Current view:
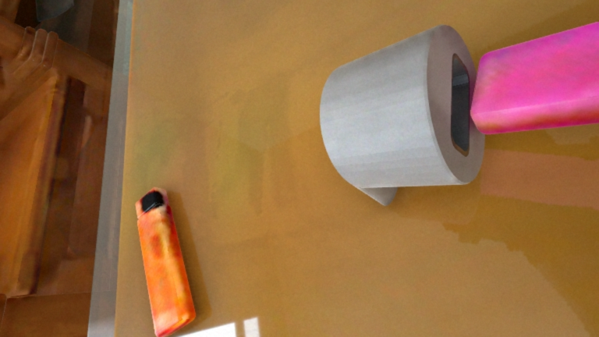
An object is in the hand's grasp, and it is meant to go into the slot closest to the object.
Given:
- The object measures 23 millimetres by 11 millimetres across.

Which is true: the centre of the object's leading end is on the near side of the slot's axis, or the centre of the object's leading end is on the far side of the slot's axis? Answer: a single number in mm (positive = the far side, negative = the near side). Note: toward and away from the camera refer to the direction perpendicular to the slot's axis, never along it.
9

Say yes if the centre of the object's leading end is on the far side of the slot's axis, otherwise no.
yes

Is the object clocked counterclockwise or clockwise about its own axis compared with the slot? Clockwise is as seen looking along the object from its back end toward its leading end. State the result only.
clockwise

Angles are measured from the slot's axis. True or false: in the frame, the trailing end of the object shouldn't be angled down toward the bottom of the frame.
True

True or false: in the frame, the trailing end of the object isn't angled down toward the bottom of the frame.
False

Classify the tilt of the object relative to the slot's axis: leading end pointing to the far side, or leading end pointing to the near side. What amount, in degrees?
1° to the far side
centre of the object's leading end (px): [478, 94]
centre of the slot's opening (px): [460, 104]
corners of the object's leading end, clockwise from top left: [477, 52], [487, 77], [478, 137], [466, 115]
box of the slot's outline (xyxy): [451, 53, 468, 154]
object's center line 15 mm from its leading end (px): [547, 81]
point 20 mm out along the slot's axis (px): [561, 83]
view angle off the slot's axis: 73°
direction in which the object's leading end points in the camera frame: [-0.68, 0.03, 0.73]
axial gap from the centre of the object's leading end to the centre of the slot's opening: 2 mm
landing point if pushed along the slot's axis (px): [470, 96]
